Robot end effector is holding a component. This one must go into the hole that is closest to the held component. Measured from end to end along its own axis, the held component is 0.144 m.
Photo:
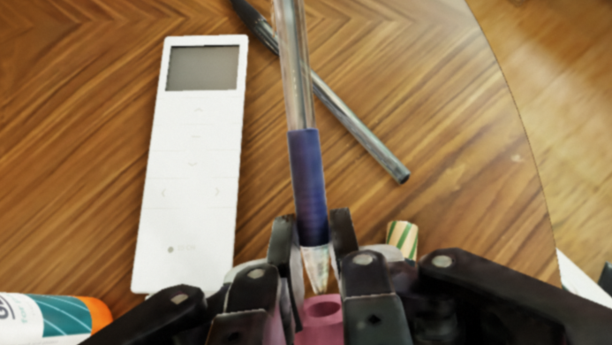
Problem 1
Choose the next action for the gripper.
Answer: Swing the component's tail end 4.8° away from the camera, pivoting on its leading end. Shift the component 2 mm towards the camera. Then guide it straight in.
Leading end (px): x=320, y=293
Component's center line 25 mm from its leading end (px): x=312, y=224
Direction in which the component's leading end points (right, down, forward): [0.10, 0.98, 0.16]
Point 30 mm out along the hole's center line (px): x=311, y=224
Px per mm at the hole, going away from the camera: 1.1
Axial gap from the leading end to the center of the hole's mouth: 5 mm
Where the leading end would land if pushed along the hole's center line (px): x=322, y=307
